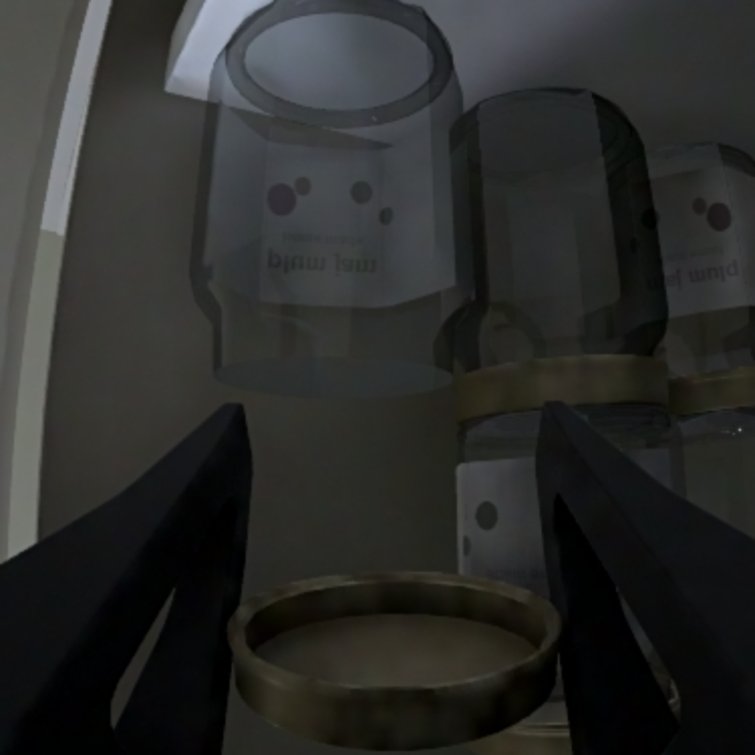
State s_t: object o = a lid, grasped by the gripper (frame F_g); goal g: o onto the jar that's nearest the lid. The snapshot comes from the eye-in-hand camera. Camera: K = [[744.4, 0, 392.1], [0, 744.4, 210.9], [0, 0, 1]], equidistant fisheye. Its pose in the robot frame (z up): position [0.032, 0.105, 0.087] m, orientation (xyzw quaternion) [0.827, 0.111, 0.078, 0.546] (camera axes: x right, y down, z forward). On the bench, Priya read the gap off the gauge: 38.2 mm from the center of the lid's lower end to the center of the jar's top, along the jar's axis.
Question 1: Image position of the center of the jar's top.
[332, 381]

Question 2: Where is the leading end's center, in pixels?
[395, 618]

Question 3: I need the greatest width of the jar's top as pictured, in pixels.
241 px

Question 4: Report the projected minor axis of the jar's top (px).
42 px

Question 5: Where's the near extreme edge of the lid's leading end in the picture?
[405, 690]

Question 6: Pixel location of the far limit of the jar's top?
[336, 399]

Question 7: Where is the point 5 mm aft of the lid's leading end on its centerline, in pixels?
[395, 648]

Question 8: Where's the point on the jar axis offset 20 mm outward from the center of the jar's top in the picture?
[332, 498]

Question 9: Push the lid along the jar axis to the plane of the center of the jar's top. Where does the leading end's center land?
[392, 364]

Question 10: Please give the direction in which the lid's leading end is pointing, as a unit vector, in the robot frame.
[-0.06, 0.21, -0.97]

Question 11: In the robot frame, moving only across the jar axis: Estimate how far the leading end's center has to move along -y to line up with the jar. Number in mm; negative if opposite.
17.3

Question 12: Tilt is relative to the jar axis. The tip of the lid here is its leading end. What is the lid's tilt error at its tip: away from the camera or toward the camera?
The tip is off by 12.9° toward the camera.

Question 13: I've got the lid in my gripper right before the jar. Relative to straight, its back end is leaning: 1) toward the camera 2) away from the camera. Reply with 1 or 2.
2

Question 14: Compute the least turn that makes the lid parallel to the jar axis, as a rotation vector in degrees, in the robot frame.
[-12, -4, 0]

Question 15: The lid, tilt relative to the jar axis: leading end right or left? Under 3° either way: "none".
none

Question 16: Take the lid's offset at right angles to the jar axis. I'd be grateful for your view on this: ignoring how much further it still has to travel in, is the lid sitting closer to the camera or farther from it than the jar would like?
closer

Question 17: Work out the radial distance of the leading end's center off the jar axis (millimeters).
18.2 mm
